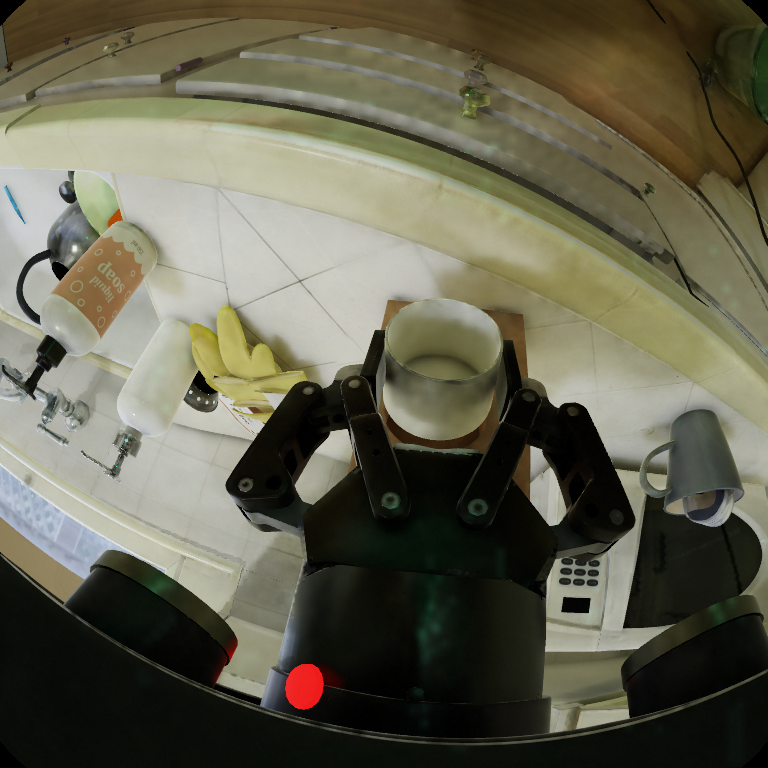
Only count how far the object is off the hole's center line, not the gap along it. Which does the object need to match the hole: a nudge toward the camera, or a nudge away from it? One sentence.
It needs a nudge away from the camera.
